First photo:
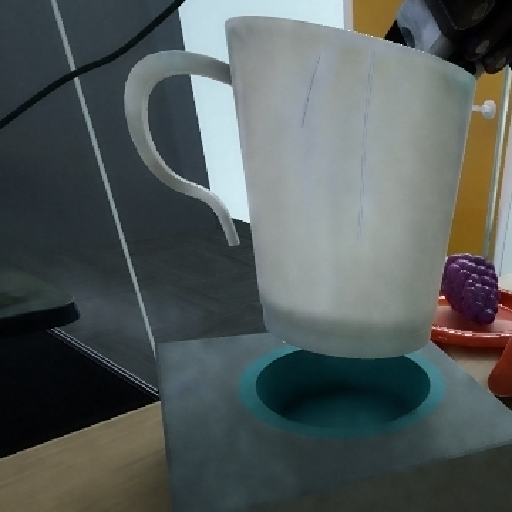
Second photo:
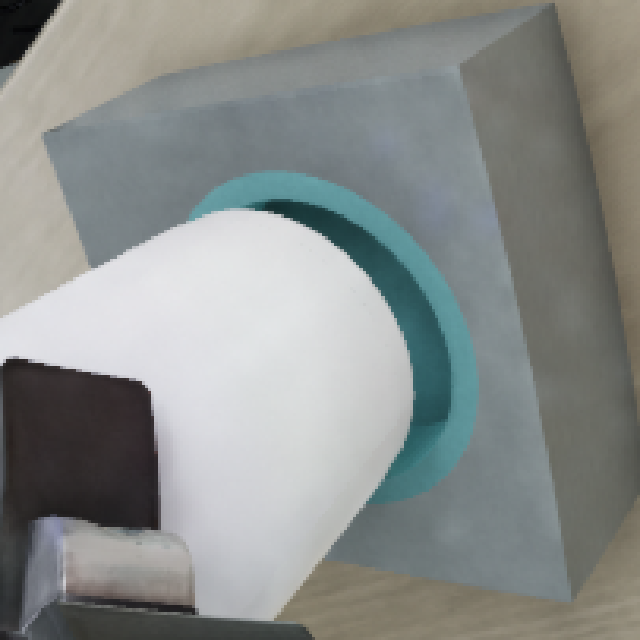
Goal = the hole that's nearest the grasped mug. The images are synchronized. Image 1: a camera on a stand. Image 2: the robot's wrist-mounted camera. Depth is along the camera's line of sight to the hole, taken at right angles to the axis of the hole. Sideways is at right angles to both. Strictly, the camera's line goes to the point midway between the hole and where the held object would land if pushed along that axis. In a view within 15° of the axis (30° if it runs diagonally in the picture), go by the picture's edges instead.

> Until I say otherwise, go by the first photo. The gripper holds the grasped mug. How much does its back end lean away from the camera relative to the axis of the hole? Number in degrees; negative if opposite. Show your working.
If it were straight, the grasped mug would be seen about 68° from end-on
It's seen about 71° from end-on
Its back end leans 71 - 68 = 3° farther from the camera, so its leading end points closer to the camera
Answer: 3
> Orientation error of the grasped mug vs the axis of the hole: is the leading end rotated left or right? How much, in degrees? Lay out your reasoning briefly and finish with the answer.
Leading end at (350, 326)
50 mm back along its center line: (356, 183)
If it were straight, that would be at (345, 183)
The difference has a component of 10.9 px right
At about 3.06 px/mm, that's 10.9 / 3.06 = 3.6 mm
Its back end leans asin(3.6 / 50) = 4° that way, so its leading end points left
Answer: 4 deg left
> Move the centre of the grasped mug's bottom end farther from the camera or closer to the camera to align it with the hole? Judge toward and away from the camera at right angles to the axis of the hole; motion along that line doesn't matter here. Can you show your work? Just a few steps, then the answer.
The first photo: leading end at (350, 326), hole at (346, 380)
The second photo: leading end at (271, 360), hole at (314, 347)
Let g be the gap along the axis, d the offset away from the first photo's camera, and s the offset to the right in the first photo
s ≈ 2.3 mm
In the first photo it looks 20.8 mm out along the axis: 0.88 g + 0.47 d = 20.8
In the second photo it looks 8.2 mm out along the axis: 0.72 g - 0.53 d - 0.44 s = 8.2
Solving: g = 19.1 mm, d = 8.5 mm
Answer: Closer
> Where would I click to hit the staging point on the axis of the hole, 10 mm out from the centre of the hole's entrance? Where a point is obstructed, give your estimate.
(345, 357)
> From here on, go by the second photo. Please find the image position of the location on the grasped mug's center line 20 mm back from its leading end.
(216, 408)
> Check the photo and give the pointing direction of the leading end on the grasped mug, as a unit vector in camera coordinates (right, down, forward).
[0.63, -0.43, 0.65]
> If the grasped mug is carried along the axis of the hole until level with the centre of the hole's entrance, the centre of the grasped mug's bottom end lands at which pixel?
(323, 317)
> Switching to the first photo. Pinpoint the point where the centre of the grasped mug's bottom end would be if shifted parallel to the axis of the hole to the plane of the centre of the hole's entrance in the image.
(351, 370)
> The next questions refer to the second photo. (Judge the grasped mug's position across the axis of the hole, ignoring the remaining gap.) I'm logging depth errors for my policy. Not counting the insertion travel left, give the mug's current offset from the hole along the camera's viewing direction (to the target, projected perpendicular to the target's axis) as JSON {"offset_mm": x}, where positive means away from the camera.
{"offset_mm": -8.0}
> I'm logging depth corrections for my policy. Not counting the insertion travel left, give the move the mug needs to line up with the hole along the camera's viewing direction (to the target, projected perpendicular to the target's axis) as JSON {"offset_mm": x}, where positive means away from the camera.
{"offset_mm": 8.0}
